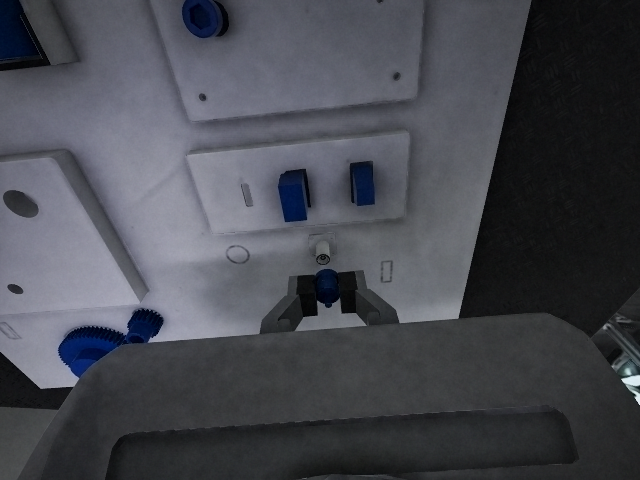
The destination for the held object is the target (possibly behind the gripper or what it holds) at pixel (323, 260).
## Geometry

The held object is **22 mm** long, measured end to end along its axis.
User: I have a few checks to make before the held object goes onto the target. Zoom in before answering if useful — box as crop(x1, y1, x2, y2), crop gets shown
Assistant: crop(280, 230, 380, 330)
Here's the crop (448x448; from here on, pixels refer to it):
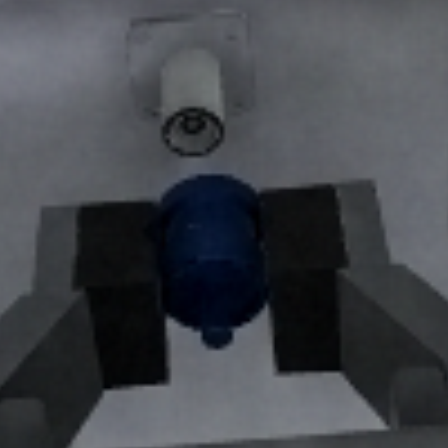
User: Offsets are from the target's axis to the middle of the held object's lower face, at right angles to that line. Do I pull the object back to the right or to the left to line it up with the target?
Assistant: left
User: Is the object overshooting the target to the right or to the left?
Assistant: right
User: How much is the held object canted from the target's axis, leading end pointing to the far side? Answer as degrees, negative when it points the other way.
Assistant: -1
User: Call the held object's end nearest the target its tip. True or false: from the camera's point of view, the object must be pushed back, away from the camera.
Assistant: False
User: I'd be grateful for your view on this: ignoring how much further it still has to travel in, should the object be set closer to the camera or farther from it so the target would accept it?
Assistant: closer
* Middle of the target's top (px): [193, 134]
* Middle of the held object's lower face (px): [209, 213]
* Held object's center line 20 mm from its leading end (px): [216, 327]
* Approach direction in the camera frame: [-0.01, -0.57, 0.82]
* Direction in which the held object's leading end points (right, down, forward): [-0.02, -0.58, 0.81]
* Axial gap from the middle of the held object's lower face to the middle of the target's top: 11.5 mm
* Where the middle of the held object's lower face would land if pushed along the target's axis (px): [207, 158]
